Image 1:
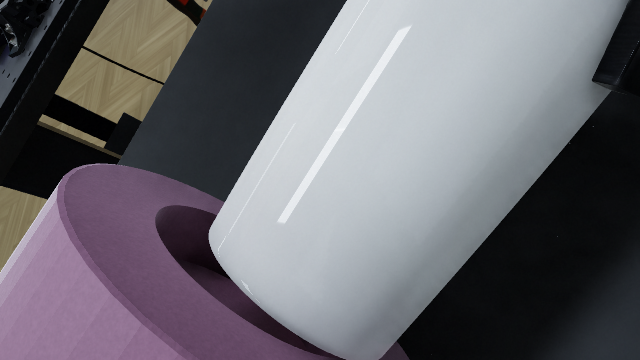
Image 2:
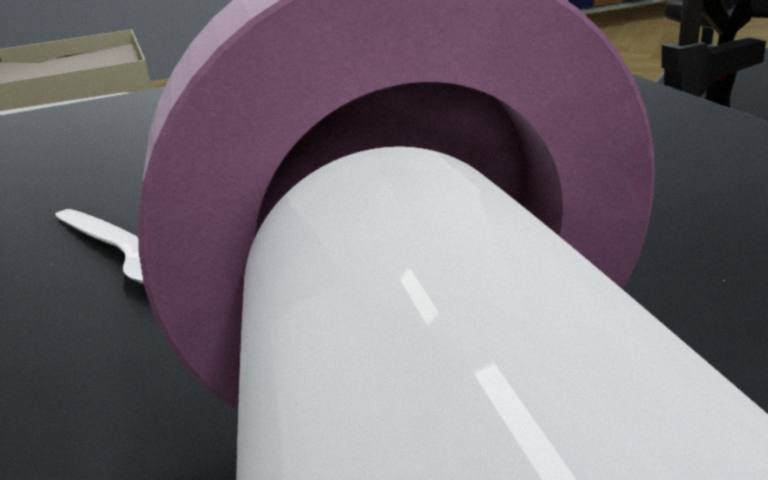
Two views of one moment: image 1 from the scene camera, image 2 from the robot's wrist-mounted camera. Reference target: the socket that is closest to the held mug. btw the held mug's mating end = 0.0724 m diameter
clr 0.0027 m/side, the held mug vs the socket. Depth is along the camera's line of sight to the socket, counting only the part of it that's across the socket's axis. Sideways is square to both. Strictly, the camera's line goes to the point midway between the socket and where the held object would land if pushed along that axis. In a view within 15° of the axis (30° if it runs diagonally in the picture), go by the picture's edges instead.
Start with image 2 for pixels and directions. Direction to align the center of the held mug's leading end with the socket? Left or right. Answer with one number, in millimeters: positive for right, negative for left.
+10.8
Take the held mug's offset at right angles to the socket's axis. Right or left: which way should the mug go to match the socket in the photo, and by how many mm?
Right, 10.8 mm
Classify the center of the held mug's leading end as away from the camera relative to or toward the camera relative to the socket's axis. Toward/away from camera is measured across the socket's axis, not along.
Away
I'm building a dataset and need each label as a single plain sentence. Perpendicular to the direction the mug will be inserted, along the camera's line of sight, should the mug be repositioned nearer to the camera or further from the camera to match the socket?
It should be repositioned nearer to the camera.
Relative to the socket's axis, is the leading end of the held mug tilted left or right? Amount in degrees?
0.9° right
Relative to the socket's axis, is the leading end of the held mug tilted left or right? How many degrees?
0.9° right
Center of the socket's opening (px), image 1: [263, 272]
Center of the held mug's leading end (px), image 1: [295, 287]
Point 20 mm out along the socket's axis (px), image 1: [297, 222]
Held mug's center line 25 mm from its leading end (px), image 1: [339, 226]
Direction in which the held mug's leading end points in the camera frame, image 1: [-0.58, 0.81, 0.04]
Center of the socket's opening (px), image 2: [415, 240]
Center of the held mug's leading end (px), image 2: [385, 277]
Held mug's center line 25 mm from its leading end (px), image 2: [412, 334]
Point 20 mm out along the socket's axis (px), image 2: [440, 280]
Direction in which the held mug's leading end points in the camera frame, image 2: [-0.22, -0.45, 0.86]
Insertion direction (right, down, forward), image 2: [-0.24, -0.44, 0.87]
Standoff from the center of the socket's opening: 1.6 mm
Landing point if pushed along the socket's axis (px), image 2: [384, 274]
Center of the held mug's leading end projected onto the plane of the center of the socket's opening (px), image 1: [292, 291]
